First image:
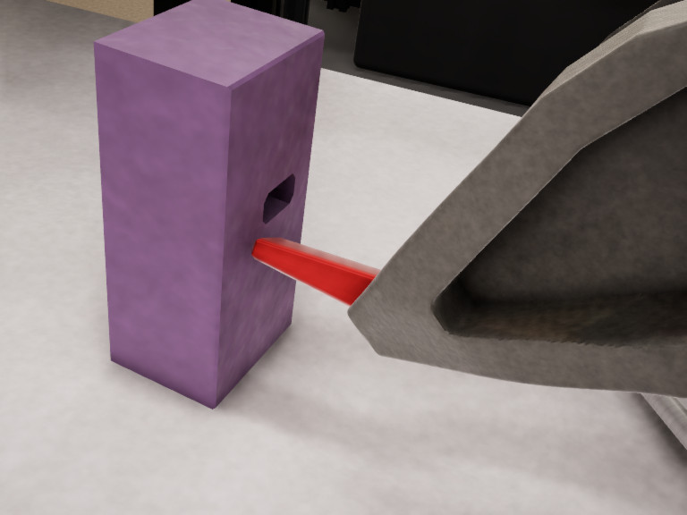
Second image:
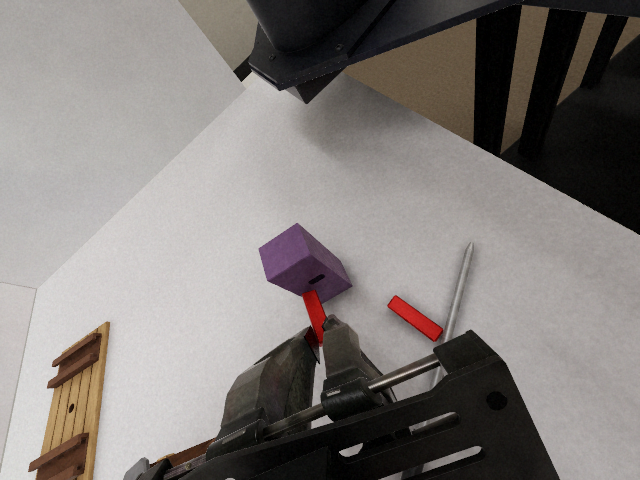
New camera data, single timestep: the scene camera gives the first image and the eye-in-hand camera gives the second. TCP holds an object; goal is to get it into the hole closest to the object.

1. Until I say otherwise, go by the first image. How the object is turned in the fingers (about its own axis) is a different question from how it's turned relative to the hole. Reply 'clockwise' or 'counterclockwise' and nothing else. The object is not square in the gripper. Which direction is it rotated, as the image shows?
clockwise
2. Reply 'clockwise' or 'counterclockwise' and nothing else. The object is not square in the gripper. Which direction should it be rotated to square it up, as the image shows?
counterclockwise
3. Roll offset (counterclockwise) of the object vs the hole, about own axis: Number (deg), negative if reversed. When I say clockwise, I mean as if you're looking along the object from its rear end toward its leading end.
-28.8
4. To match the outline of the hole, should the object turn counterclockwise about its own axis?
Yes
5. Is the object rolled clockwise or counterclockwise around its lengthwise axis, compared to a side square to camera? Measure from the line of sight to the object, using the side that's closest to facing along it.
Counterclockwise
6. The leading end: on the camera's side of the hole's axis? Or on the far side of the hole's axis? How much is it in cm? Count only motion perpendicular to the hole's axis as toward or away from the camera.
Camera's side, 0.67 cm
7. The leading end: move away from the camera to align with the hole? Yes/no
Yes
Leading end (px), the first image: [262, 245]
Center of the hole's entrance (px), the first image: [279, 198]
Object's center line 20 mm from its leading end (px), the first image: [346, 280]
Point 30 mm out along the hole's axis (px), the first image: [403, 245]
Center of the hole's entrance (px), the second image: [316, 279]
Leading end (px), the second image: [308, 291]
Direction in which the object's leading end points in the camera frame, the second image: [-0.33, -0.76, 0.56]
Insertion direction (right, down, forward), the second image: [-0.34, -0.75, 0.57]
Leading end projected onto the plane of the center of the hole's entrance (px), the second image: [307, 288]
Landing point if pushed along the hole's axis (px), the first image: [249, 240]
